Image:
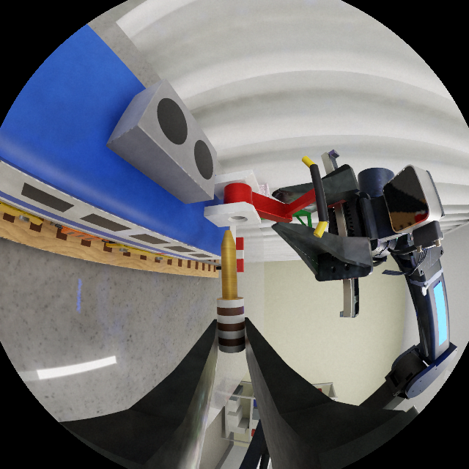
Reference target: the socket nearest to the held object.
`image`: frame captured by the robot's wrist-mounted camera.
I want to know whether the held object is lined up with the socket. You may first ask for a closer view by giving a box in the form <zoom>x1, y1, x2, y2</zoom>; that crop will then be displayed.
<zoom>190, 180, 310, 300</zoom>
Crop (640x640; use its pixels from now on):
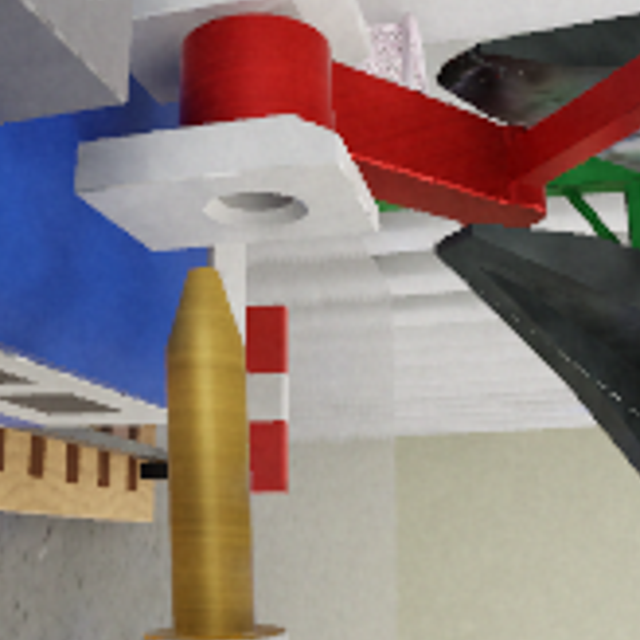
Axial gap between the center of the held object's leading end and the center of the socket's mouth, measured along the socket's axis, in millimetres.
9 mm
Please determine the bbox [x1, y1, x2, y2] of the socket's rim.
[211, 193, 302, 223]
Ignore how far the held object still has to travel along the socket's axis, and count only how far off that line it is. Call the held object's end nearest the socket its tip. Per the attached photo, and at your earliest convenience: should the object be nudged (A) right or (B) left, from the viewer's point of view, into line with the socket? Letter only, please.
A
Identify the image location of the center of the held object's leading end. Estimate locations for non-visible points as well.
(203, 271)
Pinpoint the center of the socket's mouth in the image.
(257, 209)
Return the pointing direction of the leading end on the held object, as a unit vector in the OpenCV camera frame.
[-0.04, -0.97, 0.25]
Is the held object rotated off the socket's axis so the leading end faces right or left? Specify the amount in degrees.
4 degrees left
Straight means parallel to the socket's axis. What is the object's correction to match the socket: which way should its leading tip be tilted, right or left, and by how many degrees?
Right, 4 degrees
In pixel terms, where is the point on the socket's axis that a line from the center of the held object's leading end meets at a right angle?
(254, 292)
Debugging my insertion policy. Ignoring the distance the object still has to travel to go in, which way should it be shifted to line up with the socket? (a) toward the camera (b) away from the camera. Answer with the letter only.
b
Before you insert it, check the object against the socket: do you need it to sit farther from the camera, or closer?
Farther
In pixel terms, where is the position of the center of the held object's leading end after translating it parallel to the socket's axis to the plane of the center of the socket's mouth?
(207, 183)
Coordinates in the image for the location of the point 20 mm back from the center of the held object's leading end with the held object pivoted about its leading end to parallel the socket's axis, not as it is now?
(194, 471)
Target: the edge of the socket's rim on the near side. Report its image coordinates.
(258, 193)
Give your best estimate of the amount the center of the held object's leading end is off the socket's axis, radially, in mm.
9
